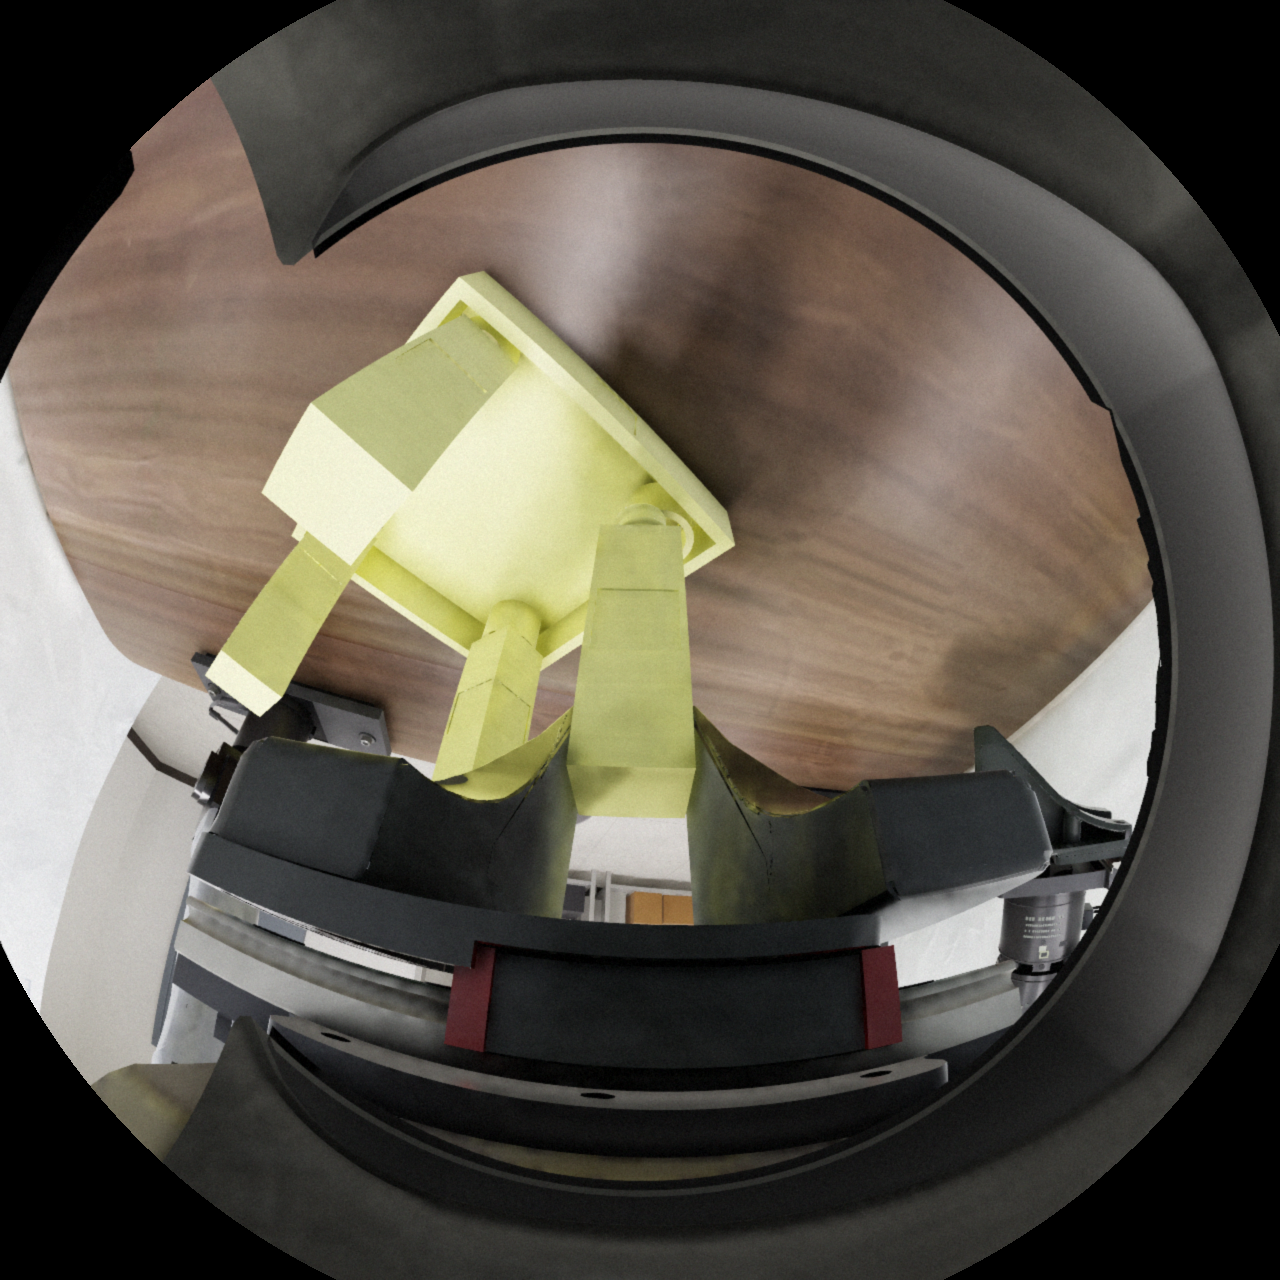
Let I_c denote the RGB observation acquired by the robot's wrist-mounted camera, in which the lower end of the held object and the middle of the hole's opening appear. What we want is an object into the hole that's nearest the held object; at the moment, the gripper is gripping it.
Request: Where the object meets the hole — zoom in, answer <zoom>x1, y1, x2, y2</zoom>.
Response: <zoom>510, 470, 750, 710</zoom>
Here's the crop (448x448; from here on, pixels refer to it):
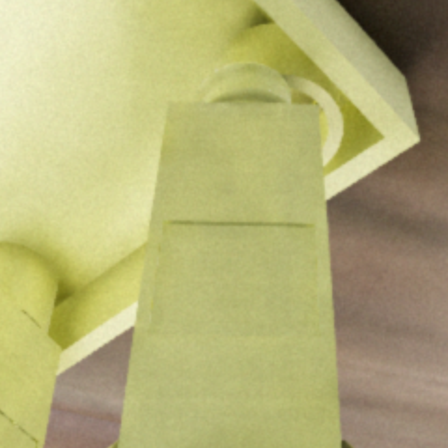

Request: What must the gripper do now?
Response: Move the object 7 mm right and 12 mm away from the camera. Then push it straight in.

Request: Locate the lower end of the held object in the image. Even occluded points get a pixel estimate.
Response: (246, 96)

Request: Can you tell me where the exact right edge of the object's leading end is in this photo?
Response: (291, 97)

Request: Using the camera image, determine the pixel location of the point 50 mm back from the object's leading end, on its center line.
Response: (240, 240)

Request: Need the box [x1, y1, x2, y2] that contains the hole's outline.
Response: [225, 86, 328, 171]

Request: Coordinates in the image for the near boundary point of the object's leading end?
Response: (245, 58)

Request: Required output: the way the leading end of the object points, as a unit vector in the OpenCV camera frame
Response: [0.02, -0.72, 0.69]

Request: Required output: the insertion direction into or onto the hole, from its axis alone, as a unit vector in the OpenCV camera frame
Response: [0.02, -0.72, 0.69]

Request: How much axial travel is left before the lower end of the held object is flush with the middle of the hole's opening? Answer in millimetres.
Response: 4 mm

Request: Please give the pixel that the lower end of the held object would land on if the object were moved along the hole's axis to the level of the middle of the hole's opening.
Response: (246, 87)

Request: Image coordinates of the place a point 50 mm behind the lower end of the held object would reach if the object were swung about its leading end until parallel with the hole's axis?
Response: (242, 239)

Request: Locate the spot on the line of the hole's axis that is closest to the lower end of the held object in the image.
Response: (277, 139)
